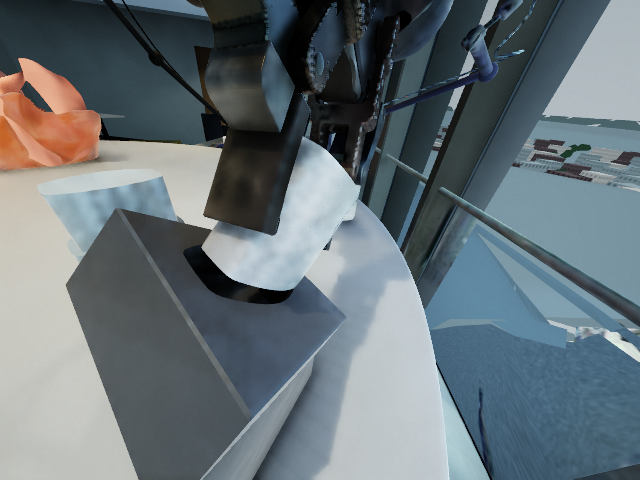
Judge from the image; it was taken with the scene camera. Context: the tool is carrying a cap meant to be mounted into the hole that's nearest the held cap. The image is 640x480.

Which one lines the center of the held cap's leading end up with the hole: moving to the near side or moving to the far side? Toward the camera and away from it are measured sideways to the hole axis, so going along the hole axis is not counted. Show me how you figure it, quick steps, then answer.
Leading end at [259, 265], hole at [251, 271]
Gap along the axis ≈ 3.0 mm
Pushed straight in, it lands at [255, 271]
Its miss has a component of 1.9 px to the far side
Scale that way ≈ 1.09 px/mm
Offset = 1.9 / 1.09 = 1.7 mm
Answer: near side
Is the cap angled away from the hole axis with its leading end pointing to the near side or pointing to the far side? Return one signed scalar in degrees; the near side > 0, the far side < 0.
2
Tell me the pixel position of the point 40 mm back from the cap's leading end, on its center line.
[318, 181]
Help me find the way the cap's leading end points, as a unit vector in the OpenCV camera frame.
[-0.58, 0.81, 0.07]
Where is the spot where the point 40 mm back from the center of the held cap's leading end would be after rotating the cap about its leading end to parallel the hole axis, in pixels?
[323, 184]
